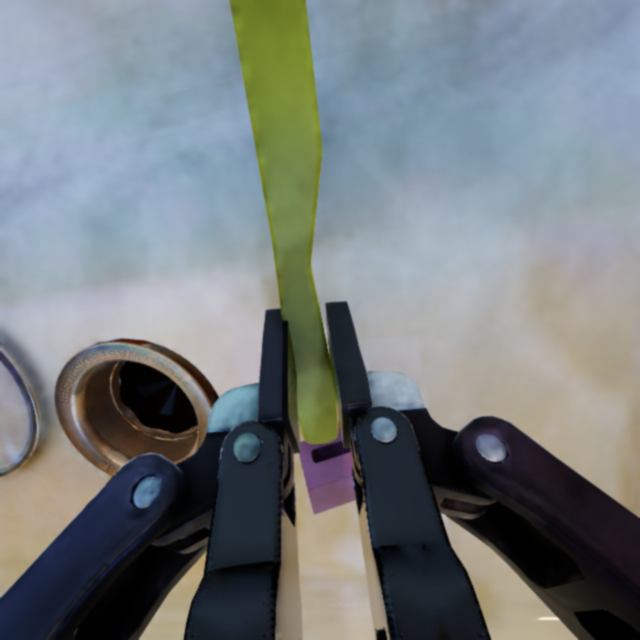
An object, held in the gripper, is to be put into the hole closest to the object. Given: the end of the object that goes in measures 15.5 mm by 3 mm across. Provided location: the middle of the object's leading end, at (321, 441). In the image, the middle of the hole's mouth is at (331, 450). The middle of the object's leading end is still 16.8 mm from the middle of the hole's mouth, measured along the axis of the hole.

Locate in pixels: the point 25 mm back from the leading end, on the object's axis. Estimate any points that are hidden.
(315, 401)
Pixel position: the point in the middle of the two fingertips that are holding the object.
(308, 327)
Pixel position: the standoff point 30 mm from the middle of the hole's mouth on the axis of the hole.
(326, 412)
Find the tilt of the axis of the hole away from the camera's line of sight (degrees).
28
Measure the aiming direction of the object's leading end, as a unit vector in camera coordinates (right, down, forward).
[0.09, 0.82, 0.56]
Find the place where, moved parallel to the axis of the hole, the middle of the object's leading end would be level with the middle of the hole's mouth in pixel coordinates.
(324, 461)
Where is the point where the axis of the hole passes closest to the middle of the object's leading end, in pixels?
(329, 430)
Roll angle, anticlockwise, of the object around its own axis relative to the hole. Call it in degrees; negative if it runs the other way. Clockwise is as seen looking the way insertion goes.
-11
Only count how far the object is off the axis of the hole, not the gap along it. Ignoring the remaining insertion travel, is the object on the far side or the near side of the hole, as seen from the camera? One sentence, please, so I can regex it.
It is on the near side.
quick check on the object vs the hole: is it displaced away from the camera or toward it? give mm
toward the camera, 4 mm
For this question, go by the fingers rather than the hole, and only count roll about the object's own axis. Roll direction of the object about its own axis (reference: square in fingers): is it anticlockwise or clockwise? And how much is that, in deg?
0°
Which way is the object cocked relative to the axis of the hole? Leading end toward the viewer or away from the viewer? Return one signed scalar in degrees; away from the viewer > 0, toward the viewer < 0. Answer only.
-3
